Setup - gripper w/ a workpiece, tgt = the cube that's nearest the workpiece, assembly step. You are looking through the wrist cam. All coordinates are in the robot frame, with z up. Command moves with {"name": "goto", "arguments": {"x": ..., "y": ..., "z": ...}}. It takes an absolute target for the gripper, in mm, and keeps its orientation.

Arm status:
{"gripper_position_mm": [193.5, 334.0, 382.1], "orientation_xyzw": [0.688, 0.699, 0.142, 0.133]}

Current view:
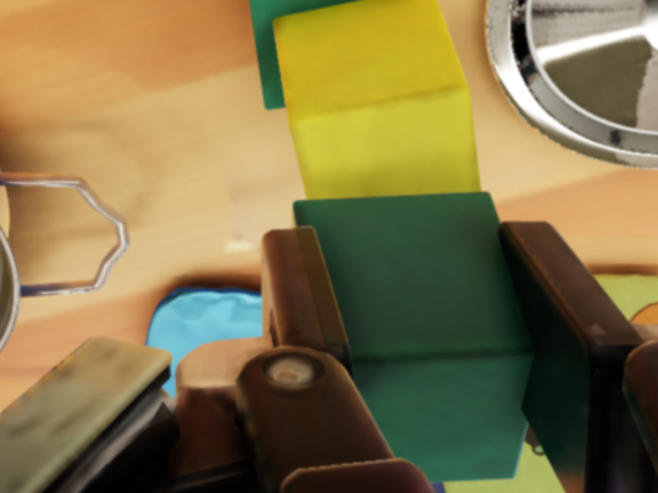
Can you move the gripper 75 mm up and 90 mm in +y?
{"name": "goto", "arguments": {"x": 193.5, "y": 424.0, "z": 457.1}}
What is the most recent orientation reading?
[0.688, 0.699, 0.142, 0.133]
